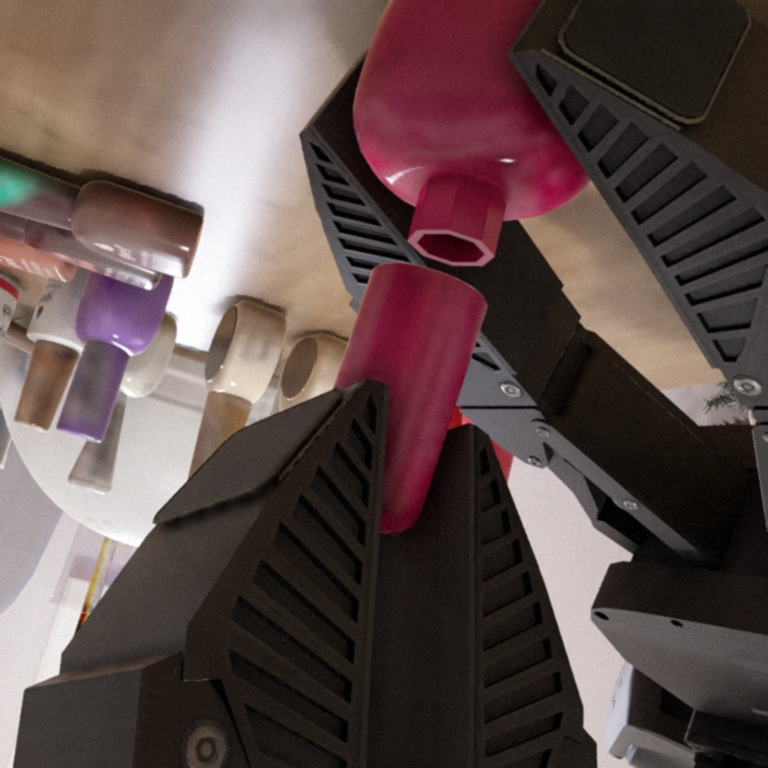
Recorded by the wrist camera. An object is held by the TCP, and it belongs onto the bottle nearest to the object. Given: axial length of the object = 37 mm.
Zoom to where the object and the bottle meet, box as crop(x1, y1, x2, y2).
crop(280, 170, 600, 490)
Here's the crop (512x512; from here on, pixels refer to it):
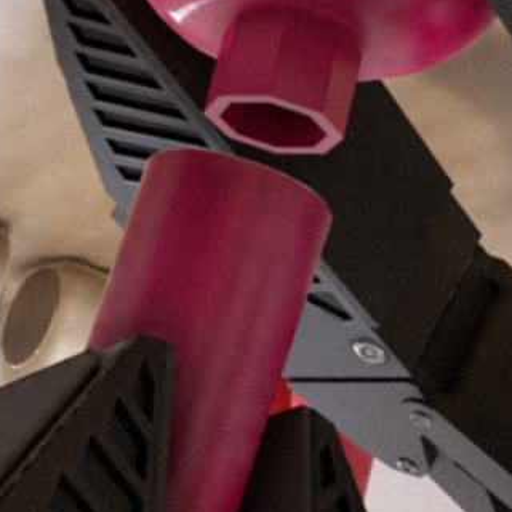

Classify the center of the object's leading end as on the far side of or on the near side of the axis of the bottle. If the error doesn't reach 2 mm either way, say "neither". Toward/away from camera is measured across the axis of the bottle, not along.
Near side

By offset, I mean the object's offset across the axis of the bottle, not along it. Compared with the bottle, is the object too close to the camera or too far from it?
Too close

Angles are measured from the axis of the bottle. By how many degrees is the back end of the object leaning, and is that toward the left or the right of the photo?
4°, toward the left.

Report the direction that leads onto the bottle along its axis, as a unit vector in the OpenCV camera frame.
[0.24, -0.94, 0.23]

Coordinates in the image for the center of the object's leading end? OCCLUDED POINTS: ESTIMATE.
(241, 185)

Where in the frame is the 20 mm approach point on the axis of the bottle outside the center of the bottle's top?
(224, 322)

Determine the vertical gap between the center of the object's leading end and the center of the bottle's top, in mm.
7.5

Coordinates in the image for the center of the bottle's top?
(273, 126)

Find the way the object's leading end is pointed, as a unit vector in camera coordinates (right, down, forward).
[0.31, -0.94, 0.16]

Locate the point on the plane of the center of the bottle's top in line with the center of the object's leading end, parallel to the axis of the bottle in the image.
(259, 112)

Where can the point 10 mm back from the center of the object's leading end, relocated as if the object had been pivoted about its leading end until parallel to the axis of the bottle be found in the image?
(216, 286)

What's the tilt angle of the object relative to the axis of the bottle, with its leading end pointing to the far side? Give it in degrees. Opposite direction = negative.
-4

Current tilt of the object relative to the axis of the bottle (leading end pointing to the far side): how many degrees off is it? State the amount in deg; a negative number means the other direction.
-4
